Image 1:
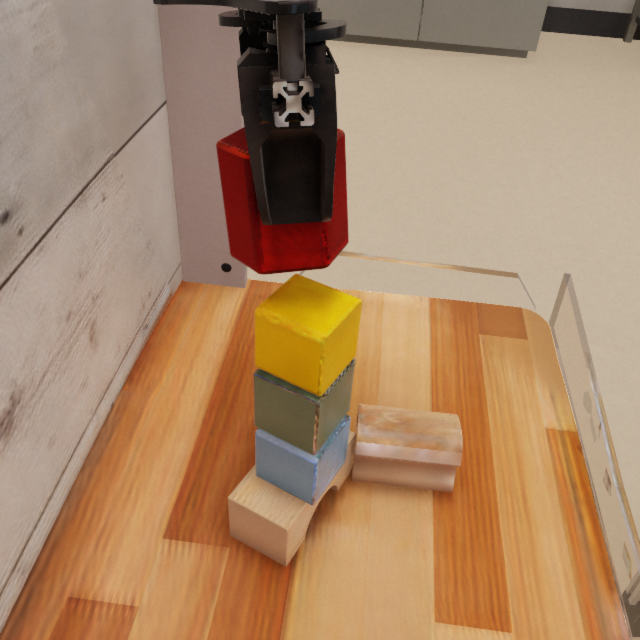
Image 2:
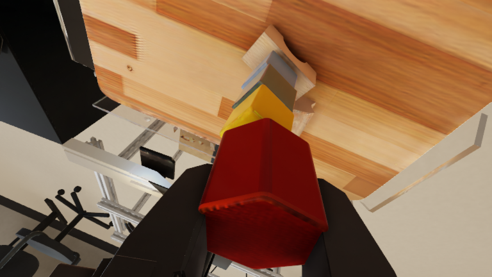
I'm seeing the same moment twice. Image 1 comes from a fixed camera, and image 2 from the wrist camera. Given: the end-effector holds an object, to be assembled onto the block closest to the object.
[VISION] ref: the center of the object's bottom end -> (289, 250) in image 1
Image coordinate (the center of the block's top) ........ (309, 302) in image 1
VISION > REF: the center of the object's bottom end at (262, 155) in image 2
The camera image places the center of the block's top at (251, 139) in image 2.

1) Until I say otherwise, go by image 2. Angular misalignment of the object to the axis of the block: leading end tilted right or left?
left
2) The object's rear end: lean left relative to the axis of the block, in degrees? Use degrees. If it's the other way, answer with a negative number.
-9
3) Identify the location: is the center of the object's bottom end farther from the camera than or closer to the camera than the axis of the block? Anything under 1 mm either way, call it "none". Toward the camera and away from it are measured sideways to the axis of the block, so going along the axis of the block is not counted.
closer
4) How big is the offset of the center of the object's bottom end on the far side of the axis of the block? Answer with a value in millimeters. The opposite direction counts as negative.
-8.1
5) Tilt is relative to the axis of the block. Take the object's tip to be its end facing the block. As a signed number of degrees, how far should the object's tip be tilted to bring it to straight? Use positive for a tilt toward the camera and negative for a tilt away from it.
+7°
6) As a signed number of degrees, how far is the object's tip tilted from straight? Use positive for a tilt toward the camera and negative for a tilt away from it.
-7°
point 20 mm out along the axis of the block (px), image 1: (311, 256)
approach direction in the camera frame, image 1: [-0.05, 0.78, 0.63]
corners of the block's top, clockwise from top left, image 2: (218, 135), (251, 107), (289, 143), (252, 165)
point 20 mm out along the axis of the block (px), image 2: (241, 165)
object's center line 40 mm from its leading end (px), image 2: (258, 238)
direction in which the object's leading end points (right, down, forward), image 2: [0.10, -0.58, 0.81]
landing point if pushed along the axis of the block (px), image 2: (269, 134)
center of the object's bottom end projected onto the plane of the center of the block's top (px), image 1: (288, 288)
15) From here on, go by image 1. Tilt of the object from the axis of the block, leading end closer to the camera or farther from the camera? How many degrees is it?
closer, 9°
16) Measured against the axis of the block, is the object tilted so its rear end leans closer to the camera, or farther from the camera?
farther
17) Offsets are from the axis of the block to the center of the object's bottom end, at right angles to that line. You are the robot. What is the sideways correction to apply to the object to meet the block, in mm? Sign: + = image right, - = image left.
+7.7 mm
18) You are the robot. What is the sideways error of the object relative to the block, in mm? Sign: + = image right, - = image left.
-7.7 mm
